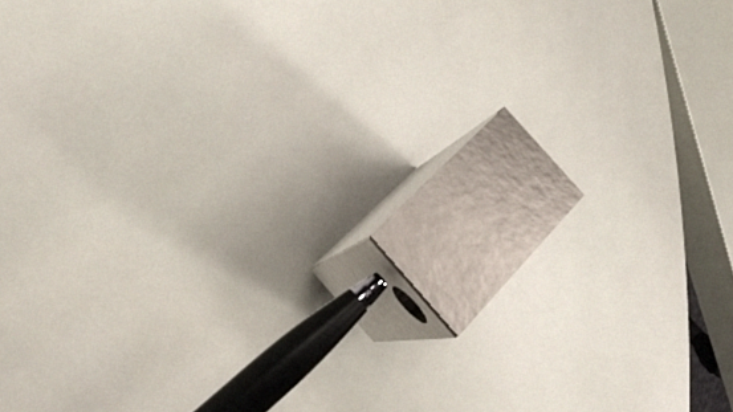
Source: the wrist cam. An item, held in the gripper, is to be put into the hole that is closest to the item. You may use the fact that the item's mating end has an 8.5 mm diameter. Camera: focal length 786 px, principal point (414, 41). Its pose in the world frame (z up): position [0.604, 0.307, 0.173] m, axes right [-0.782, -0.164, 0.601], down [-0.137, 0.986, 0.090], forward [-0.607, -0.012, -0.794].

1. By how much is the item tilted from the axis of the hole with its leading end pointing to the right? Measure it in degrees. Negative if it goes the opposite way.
4.1
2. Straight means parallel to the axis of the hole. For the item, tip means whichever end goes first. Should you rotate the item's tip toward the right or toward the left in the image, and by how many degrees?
Toward the left, 4.1°
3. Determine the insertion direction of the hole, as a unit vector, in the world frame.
[-0.73, -0.68, 0.00]
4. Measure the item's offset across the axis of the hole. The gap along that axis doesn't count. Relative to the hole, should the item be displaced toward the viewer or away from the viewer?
Away from the viewer
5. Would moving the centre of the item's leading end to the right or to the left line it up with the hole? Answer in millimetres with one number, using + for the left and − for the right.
-7
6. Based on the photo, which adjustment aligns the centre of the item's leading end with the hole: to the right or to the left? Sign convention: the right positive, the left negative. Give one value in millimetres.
7
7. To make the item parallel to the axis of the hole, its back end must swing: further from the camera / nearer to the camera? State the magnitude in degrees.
nearer, 4.6°
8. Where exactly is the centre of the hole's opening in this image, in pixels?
(409, 304)
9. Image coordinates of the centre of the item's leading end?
(382, 278)
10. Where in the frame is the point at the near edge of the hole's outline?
(414, 300)
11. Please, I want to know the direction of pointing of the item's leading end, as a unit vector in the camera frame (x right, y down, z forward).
[0.75, -0.55, 0.37]
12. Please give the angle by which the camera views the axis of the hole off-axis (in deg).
75.9°
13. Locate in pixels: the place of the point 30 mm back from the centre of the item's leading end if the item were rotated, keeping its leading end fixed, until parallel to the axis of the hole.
(263, 398)
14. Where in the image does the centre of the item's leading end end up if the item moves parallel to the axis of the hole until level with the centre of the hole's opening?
(387, 273)
